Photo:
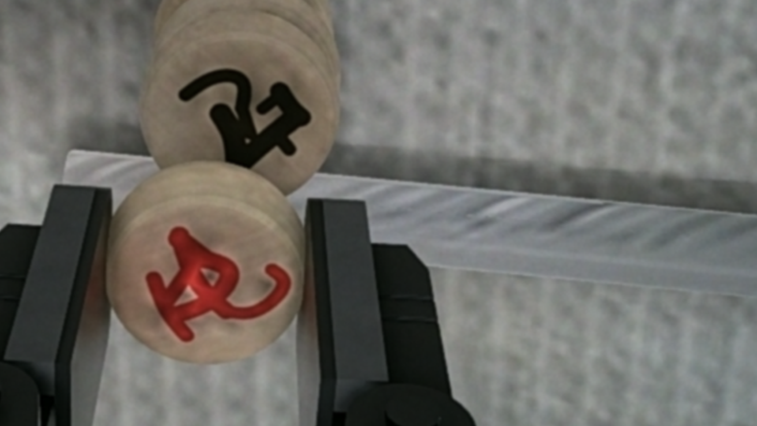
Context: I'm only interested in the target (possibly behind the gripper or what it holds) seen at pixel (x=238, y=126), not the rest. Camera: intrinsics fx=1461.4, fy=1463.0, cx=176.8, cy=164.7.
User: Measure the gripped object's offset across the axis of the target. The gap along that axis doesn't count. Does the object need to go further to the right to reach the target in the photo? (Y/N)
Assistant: Y
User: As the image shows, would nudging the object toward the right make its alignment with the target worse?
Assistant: No
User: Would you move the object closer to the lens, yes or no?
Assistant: Yes
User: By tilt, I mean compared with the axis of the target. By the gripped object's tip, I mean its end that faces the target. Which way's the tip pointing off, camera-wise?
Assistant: Toward the camera.
